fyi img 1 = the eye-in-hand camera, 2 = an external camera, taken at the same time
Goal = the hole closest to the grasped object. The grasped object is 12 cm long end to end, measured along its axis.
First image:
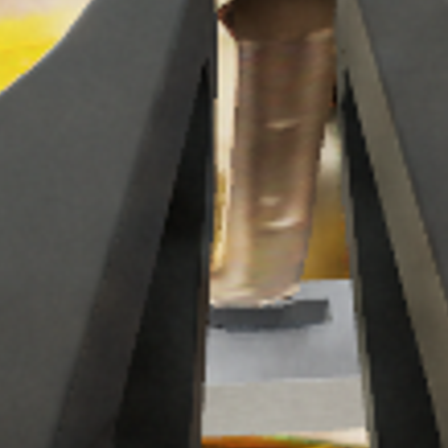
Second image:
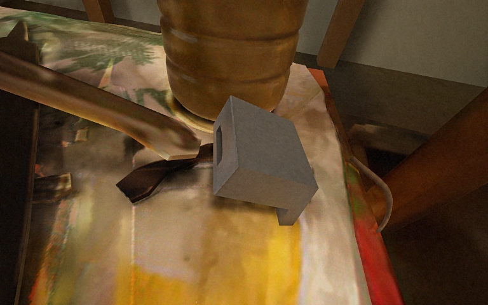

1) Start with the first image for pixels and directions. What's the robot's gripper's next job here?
Swing the grasped object's tail end 5.8° away from the camera, pivoting on its leading end. Shift the grasped object 4.8 mm right. Then push it straight in.

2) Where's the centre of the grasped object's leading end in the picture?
(240, 299)

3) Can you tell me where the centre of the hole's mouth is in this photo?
(270, 315)

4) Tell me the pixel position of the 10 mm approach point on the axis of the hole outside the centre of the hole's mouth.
(273, 294)

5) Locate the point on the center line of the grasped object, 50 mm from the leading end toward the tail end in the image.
(245, 198)

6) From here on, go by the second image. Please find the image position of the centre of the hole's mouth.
(219, 143)

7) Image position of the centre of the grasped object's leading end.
(200, 148)

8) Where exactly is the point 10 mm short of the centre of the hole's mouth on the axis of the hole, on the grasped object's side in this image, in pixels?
(194, 135)

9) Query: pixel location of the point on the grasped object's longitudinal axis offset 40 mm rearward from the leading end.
(61, 99)

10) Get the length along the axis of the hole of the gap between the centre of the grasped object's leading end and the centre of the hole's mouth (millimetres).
7.3 mm

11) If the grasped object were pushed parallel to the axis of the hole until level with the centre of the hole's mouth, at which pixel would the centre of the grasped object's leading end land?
(219, 153)

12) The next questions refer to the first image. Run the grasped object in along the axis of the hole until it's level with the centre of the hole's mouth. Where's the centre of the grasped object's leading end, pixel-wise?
(239, 314)
